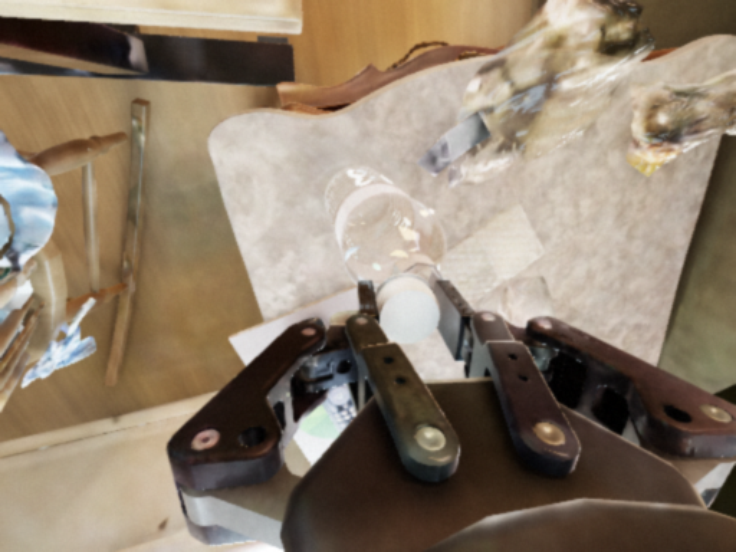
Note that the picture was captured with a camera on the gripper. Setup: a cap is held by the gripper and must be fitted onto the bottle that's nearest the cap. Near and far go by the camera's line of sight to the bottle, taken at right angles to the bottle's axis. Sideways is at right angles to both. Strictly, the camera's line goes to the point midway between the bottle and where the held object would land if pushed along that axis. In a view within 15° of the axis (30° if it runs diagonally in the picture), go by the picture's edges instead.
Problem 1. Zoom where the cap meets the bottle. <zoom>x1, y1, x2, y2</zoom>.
<zoom>310, 220, 460, 370</zoom>
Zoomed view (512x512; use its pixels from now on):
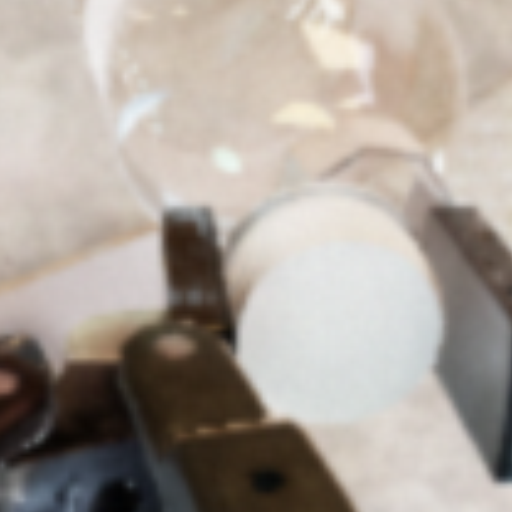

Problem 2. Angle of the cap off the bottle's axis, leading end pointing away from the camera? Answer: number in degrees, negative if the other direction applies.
+6.7

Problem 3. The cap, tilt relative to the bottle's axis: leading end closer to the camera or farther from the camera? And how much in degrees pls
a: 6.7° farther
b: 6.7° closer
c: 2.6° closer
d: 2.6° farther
a

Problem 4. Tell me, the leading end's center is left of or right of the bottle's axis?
left

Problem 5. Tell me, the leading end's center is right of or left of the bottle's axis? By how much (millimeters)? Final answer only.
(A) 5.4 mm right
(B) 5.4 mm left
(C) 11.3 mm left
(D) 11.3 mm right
C

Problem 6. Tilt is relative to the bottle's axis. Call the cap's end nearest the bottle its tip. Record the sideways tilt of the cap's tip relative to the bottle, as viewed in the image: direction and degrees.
Right, 4.0°

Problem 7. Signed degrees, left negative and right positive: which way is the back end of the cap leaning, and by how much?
-4.0°

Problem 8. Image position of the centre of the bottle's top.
(374, 221)

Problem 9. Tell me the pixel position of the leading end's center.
(319, 282)

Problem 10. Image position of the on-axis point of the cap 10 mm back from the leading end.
(332, 314)

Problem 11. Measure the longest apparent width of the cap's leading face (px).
217

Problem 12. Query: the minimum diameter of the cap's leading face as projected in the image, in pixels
191

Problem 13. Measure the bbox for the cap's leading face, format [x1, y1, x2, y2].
[212, 181, 425, 376]

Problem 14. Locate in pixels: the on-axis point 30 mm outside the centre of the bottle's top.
(453, 329)

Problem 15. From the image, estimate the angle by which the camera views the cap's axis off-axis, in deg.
27.8

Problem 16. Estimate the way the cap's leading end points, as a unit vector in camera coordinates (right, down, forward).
[-0.07, -0.37, 0.93]

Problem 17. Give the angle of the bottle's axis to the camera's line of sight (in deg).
33.0

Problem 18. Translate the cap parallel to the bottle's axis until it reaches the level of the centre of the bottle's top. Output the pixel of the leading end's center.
(309, 265)
